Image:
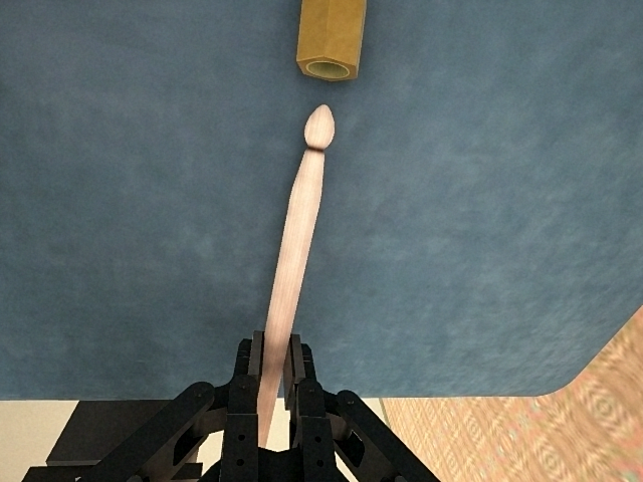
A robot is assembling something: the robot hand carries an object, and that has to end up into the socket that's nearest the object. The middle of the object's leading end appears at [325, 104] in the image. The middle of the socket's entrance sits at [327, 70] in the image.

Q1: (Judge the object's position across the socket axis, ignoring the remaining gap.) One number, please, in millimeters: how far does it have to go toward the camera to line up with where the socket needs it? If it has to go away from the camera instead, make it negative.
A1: -7.5 mm
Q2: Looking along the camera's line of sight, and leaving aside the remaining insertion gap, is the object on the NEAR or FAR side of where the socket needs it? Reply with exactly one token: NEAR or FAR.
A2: NEAR
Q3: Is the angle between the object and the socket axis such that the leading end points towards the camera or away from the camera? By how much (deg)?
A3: towards, 10°
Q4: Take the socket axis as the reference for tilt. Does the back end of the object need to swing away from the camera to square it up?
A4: No
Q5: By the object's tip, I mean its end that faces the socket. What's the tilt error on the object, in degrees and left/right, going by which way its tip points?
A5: 5° right
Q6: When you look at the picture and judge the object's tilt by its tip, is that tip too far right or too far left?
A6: The tip is too far right.
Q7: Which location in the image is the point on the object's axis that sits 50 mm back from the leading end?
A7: [303, 210]
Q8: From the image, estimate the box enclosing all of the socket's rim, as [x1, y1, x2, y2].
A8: [308, 62, 347, 77]
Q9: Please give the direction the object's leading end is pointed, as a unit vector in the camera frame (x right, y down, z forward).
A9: [0.21, -0.92, -0.33]
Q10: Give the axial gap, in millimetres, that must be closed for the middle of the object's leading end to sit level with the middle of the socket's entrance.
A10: 16.9 mm
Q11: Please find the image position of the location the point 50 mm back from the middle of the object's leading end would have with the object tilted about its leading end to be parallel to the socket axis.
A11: [312, 214]
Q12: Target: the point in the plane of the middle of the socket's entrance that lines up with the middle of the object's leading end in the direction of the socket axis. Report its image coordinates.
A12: [329, 64]
